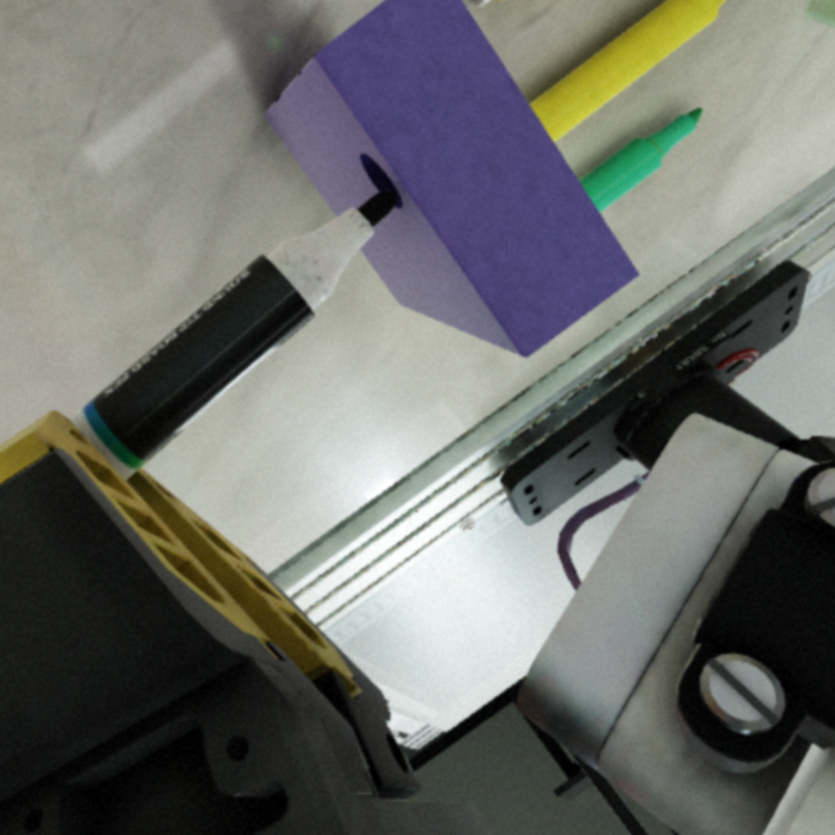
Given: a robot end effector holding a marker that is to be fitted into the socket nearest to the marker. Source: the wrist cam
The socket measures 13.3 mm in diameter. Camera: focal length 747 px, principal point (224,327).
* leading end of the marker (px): (394,193)
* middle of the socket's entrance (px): (381,181)
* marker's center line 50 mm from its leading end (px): (190,368)
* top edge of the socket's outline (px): (360,153)
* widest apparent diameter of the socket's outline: 68 px
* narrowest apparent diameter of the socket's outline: 16 px
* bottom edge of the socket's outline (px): (401,208)
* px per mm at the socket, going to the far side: 1.2
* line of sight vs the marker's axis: 75.4°
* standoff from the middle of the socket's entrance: 1.0 mm
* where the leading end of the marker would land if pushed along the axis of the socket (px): (398,189)
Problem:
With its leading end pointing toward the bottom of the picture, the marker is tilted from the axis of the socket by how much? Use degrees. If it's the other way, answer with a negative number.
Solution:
-3.6
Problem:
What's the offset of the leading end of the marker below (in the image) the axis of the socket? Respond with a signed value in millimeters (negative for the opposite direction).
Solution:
+3.3
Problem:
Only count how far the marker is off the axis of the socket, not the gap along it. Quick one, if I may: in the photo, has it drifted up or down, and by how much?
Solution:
Down, 3.3 mm
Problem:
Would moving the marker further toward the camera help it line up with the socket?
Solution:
No
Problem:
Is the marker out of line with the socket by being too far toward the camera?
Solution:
Yes
